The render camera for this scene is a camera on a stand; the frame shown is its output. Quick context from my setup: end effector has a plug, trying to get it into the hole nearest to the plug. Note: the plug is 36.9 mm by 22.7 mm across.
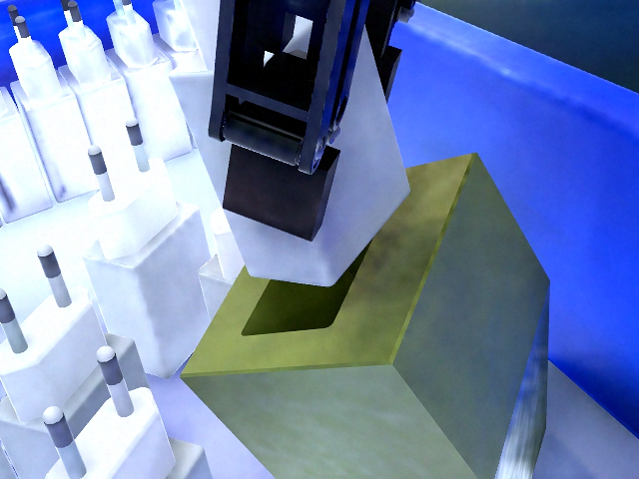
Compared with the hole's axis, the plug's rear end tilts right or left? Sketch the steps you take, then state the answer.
Leading end at [332, 233]
10 mm back along its center line: [320, 196]
If it were straight, that would be at [309, 201]
The difference has a component of 11.6 px right
At about 4.58 px/mm, that's 11.6 / 4.58 = 2.5 mm
Its rear end leans asin(2.5 / 10) = 14° that way, so its leading end points left
Final answer: right
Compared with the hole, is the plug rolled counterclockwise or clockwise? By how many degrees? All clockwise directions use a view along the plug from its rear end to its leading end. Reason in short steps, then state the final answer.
Across its leading end, its midline runs from [292, 230] to [375, 237]
Matched to the hole, that would run from [290, 233] to [377, 234]
So it's rolled about 6° clockwise
Final answer: clockwise, 6 deg
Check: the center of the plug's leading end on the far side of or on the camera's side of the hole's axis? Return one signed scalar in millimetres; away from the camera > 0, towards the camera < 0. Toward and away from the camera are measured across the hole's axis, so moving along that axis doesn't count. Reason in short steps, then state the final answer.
Leading end at [332, 233], hole at [317, 265]
Gap along the axis ≈ 9.3 mm
Pushed straight in, it lands at [353, 262]
Its miss has a component of 19.0 px towards the camera
Scale that way ≈ 2.23 px/mm
Offset = 19.0 / 2.23 = 8.5 mm
Final answer: -8.5
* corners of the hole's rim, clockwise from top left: [305, 214], [392, 197], [331, 327], [238, 336]
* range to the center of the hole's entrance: 20.9 cm
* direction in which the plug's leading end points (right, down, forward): [0.28, 0.81, 0.51]
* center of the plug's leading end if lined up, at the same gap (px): [296, 237]
